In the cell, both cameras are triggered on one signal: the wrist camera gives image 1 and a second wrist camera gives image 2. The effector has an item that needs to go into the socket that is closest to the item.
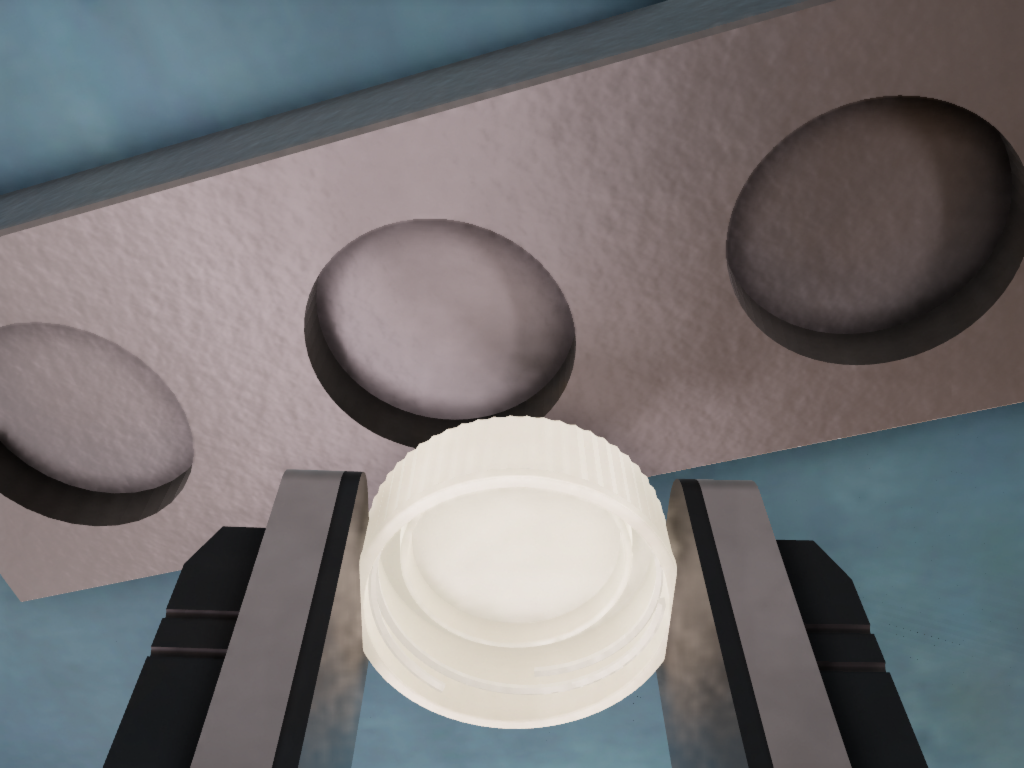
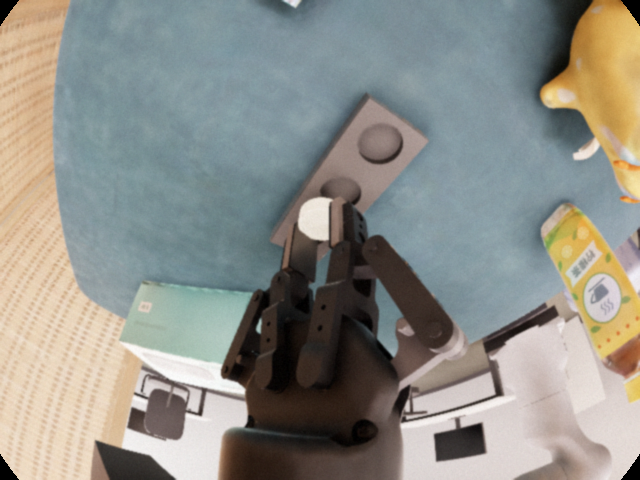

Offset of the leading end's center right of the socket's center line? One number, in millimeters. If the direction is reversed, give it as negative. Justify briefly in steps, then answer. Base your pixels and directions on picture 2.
Leading end at [322, 213], socket at [340, 193]
Gap along the axis ≈ 21.8 mm
Pushed straight in, it lands at [322, 194]
Its miss has a component of 17.9 px left
Scale that way ≈ 1.39 px/mm
Offset = 17.9 / 1.39 = 12.9 mm
Answer: -12.9
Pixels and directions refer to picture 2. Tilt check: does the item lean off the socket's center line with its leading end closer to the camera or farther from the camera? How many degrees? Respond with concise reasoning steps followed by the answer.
If it were straight, the item would be seen about 40° from end-on
It's seen about 45° from end-on
Its rear end leans 45 - 40 = 5° farther from the camera, so its leading end points closer to the camera
Answer: Closer, 5°
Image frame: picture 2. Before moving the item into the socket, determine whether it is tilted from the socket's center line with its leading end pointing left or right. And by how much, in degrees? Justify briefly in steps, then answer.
Leading end at [322, 213]
10 mm back along its center line: [321, 224]
If it were straight, that would be at [321, 223]
The difference has a component of 0.2 px left
At about 1.58 px/mm, that's 0.2 / 1.58 = 0.1 mm
Its rear end leans asin(0.1 / 10) = 1° that way, so its leading end points right
Answer: Right, 1°
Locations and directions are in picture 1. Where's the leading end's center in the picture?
[516, 536]
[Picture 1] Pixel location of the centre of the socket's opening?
[439, 343]
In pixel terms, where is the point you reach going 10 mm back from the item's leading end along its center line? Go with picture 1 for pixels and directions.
[516, 605]
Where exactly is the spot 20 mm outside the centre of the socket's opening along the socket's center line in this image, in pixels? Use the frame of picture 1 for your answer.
[415, 453]
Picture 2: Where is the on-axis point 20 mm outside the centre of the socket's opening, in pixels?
[341, 211]
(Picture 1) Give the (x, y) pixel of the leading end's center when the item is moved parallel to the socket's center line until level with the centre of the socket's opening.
[527, 408]
